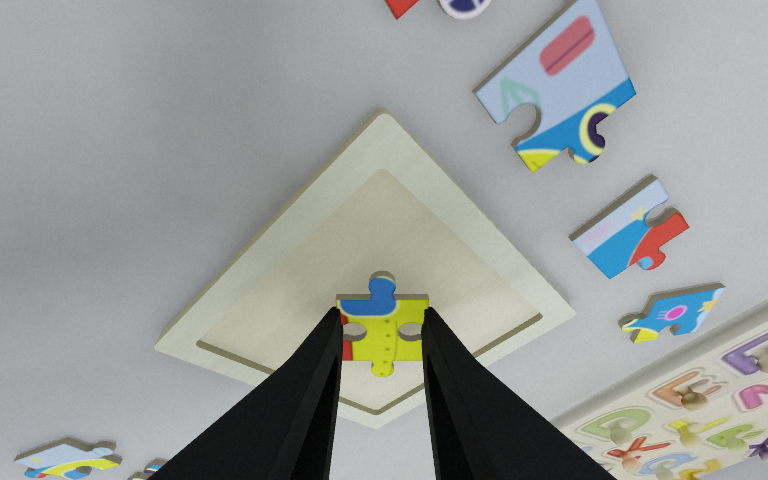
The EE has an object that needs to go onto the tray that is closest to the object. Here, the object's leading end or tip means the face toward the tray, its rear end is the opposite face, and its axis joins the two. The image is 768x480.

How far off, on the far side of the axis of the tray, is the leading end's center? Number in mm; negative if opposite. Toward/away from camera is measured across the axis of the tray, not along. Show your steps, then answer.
Leading end at [382, 326], tray at [378, 324]
Gap along the axis ≈ 5.0 mm
Pushed straight on, it lands at [380, 315]
Its miss has a component of 8.9 px towards the camera
Scale that way ≈ 1.85 px/mm
Offset = 8.9 / 1.85 = 4.8 mm
Answer: -4.8

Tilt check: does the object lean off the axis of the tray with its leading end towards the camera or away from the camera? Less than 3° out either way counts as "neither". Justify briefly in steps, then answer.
Leading end at [382, 326]
10 mm back along its center line: [382, 350]
If it were straight, that would be at [385, 351]
The difference has a component of 1.7 px towards the camera
At about 1.9 px/mm, that's 1.7 / 1.9 = 0.9 mm
Its rear end leans asin(0.9 / 10) = 5° that way, so its leading end points away from the camera
Answer: Away

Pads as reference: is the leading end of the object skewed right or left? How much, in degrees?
Can't tell exactly from this view: somewhere between 12° left and 19° right. I'd look again from closer, or from another side.

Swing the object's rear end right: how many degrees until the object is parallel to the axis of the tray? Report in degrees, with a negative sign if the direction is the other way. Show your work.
Leading end at [382, 326]
10 mm back along its center line: [382, 350]
If it were straight, that would be at [385, 351]
The difference has a component of 3.4 px left
At about 3.19 px/mm, that's 3.4 / 3.19 = 1.1 mm
Its rear end leans asin(1.1 / 10) = 6° that way, so its leading end points right
Answer: 6

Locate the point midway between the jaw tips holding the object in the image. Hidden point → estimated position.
[382, 320]

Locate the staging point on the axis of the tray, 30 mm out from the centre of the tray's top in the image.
[388, 407]

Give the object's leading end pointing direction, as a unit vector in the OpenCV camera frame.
[0.00, -0.53, 0.85]

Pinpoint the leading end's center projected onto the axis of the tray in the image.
[379, 335]
